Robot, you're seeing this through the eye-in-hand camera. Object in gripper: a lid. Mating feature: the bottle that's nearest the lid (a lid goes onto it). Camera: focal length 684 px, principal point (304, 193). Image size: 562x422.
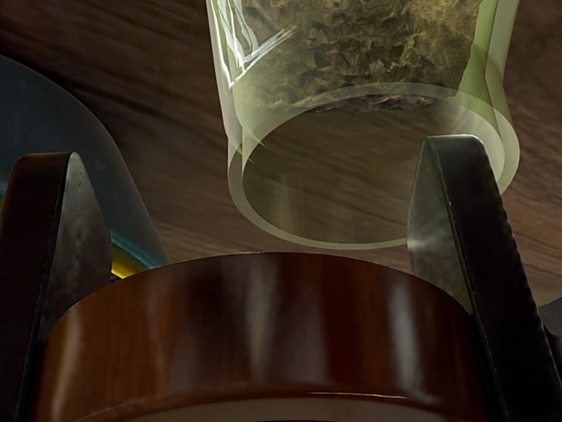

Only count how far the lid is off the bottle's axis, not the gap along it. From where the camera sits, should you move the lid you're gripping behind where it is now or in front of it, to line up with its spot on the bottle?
Behind

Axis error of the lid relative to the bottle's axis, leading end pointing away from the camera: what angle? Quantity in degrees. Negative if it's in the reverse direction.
6

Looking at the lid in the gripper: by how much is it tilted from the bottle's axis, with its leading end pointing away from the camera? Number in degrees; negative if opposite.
6

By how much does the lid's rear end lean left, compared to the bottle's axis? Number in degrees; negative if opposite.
-1

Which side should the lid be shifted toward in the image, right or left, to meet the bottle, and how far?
Right, 14.2 mm

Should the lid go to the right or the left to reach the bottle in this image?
The right
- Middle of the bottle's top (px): (372, 180)
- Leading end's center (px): (266, 368)
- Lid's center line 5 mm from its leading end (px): (268, 414)
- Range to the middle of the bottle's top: 9.2 cm
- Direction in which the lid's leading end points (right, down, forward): [-0.07, -0.78, 0.63]
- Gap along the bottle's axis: 26.3 mm
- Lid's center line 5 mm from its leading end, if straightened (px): (267, 415)
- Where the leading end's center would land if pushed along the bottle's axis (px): (262, 167)
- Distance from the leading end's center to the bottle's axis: 15.0 mm
